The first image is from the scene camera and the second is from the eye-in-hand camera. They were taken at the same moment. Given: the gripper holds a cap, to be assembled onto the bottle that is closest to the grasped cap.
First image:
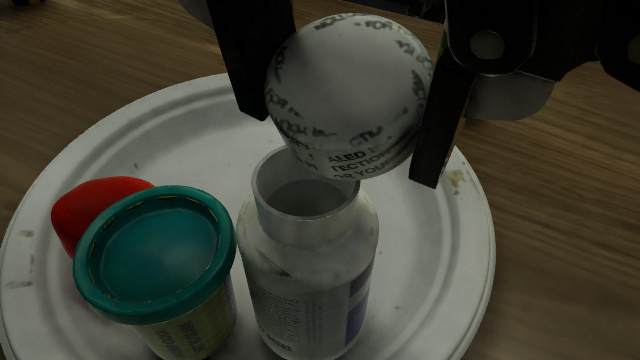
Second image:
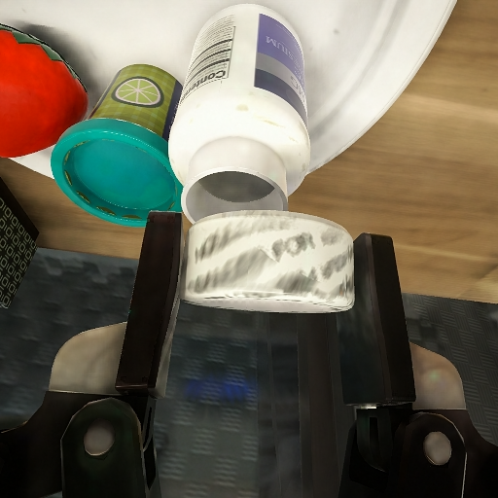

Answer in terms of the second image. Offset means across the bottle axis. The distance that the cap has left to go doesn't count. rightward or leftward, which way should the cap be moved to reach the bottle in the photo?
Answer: leftward
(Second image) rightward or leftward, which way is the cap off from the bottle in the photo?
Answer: rightward
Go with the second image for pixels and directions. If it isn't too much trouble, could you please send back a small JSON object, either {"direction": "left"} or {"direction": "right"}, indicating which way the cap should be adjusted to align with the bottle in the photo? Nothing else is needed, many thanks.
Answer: {"direction": "left"}
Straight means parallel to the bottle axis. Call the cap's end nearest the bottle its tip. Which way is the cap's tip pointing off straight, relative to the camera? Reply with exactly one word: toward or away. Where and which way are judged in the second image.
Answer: toward
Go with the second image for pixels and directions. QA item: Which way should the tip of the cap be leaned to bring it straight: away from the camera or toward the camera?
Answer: The tip should be leaned 22° away from the camera.
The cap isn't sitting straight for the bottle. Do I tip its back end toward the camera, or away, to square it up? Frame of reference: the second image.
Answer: Toward
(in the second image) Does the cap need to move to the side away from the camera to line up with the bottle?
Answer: Yes
